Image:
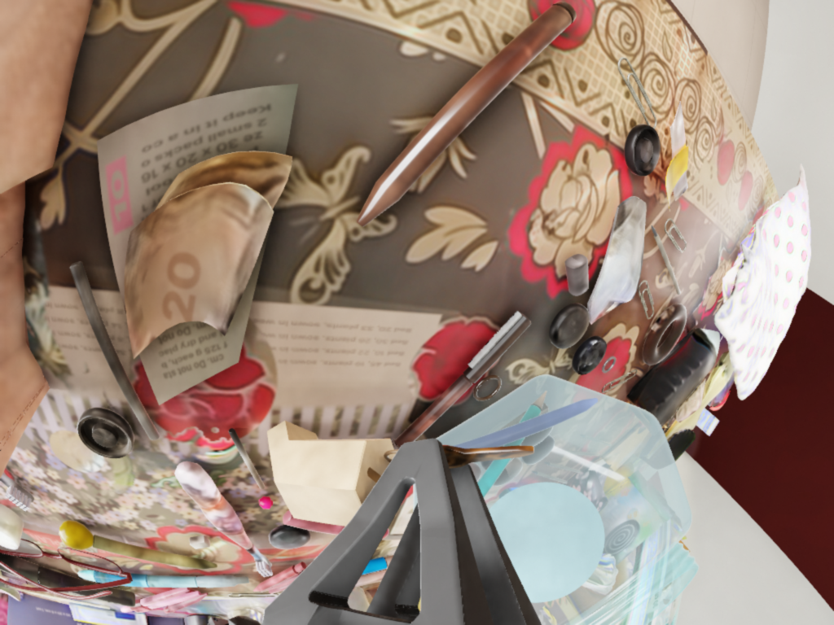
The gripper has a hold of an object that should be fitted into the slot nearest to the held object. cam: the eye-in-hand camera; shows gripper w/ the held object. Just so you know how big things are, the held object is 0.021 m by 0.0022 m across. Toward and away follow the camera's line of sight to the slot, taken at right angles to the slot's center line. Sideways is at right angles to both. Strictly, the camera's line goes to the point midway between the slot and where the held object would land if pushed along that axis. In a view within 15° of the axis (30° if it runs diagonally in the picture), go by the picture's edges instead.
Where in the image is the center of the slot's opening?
(382, 481)

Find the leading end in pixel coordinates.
(385, 458)

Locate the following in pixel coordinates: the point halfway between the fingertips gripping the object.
(437, 454)

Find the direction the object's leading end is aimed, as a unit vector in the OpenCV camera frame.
[-0.92, 0.18, 0.35]

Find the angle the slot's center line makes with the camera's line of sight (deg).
61

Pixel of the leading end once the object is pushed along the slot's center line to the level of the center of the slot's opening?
(385, 458)

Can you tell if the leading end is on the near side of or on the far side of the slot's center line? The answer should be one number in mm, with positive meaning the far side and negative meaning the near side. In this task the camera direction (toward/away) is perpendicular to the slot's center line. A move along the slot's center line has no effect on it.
+2.6

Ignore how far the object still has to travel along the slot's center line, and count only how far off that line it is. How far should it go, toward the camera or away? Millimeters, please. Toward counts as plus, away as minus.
+2.6 mm

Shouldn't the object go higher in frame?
No

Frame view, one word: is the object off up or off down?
up

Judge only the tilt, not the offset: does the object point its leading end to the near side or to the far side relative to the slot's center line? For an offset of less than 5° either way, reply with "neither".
neither

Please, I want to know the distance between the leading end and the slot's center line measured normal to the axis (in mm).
9.3
